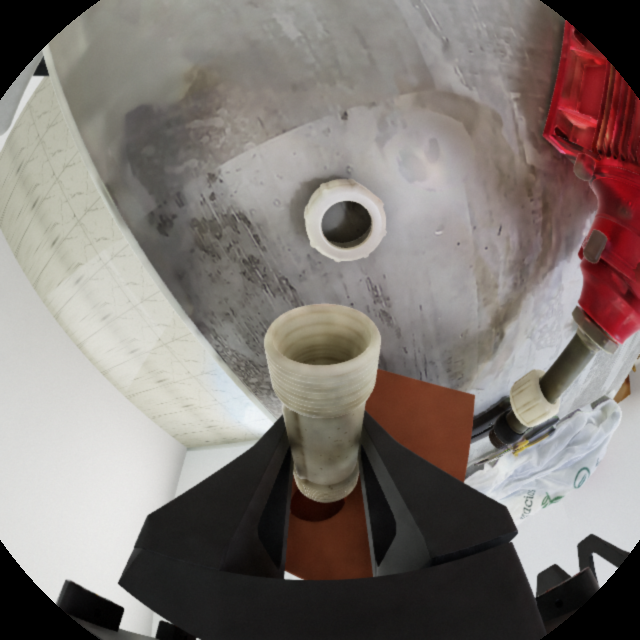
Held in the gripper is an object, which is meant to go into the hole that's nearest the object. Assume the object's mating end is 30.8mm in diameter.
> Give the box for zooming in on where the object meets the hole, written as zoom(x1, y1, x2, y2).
zoom(160, 320, 460, 620)
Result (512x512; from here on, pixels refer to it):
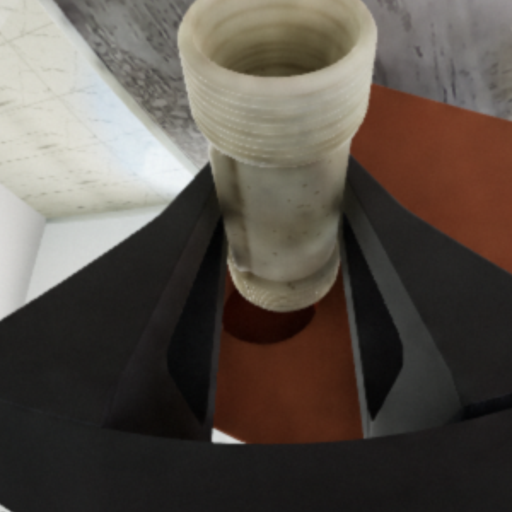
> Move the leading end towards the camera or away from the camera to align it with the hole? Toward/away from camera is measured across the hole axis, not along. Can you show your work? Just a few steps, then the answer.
Leading end at x=284, y=265, hole at x=263, y=291
Gap along the axis ≈ 8.5 mm
Pushed straight in, it lands at x=284, y=274
Its miss has a component of 14.8 px away from the camera
Scale that way ≈ 2.97 px/mm
Offset = 14.8 / 2.97 = 5.0 mm
Final answer: towards
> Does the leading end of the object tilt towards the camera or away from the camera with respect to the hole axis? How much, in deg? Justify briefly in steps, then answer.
If it were straight, the object would be seen about 21° from end-on
It's seen about 24° from end-on
Its back end leans 24 - 21 = 3° away from the camera, so its leading end points towards the camera
Final answer: 3 deg towards
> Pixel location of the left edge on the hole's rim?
x=206, y=296
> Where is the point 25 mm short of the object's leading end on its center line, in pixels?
x=283, y=224
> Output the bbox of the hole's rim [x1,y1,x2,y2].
[206, 243, 320, 344]
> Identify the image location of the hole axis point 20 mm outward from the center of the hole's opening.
x=258, y=270
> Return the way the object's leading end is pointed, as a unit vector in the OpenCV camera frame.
[0.03, 0.84, 0.54]
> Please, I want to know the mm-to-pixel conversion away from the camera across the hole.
3.0
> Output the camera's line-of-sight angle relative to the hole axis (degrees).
18
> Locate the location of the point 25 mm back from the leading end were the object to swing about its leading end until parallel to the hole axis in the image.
x=281, y=230
